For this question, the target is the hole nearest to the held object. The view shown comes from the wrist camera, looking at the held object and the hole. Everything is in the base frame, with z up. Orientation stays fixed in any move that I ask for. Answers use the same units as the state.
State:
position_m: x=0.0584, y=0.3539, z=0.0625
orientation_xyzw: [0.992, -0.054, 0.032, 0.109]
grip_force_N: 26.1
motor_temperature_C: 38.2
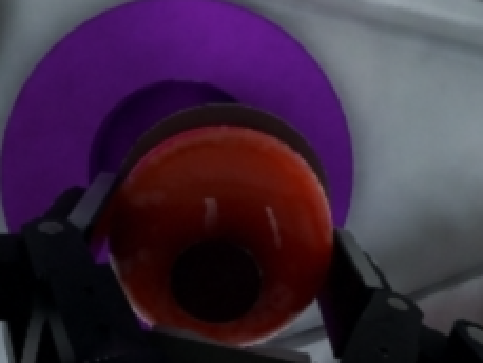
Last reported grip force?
26.1 N
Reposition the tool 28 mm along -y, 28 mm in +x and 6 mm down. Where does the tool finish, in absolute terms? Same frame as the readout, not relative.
x=0.0864, y=0.3259, z=0.0565
